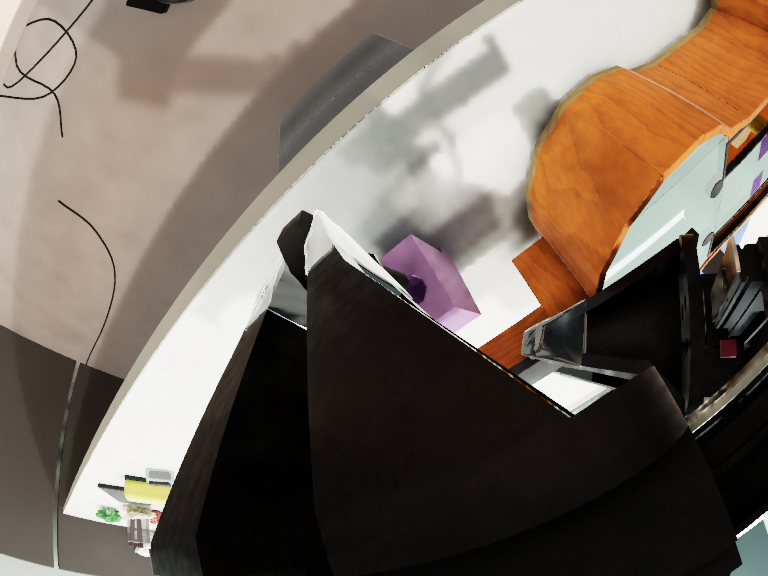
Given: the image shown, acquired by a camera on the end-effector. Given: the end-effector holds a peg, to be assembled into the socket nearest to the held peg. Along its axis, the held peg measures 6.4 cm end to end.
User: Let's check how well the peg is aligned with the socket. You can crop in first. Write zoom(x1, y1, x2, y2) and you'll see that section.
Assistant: zoom(330, 230, 430, 330)
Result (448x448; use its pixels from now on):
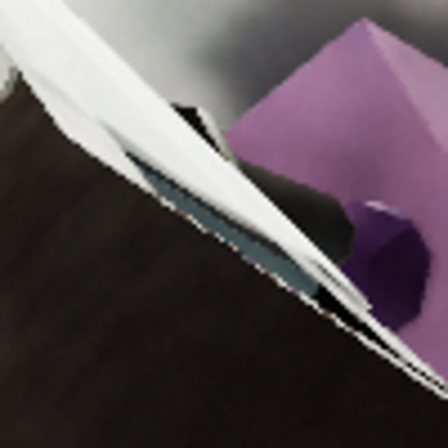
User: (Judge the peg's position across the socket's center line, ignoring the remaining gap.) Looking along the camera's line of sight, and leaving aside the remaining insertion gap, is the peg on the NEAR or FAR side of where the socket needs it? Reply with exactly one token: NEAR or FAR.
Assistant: FAR
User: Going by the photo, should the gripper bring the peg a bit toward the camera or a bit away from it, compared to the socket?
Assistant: A bit toward the camera, 3 mm.
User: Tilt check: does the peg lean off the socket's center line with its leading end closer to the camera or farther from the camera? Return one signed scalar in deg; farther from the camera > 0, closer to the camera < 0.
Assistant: +6
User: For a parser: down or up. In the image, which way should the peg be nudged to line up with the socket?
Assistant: down
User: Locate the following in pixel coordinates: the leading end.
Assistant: (330, 240)
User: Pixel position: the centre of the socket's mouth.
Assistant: (363, 273)
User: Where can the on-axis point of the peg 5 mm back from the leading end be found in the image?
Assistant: (307, 232)
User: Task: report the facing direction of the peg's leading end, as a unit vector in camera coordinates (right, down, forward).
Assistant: [0.45, 0.12, 0.89]
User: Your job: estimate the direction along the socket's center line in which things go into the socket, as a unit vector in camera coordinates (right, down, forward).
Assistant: [0.54, 0.15, 0.83]
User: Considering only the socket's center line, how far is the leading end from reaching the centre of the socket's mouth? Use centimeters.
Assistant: 0.2 cm
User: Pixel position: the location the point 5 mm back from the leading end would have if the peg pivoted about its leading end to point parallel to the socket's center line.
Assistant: (301, 231)
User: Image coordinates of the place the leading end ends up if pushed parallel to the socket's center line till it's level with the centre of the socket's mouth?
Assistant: (341, 244)
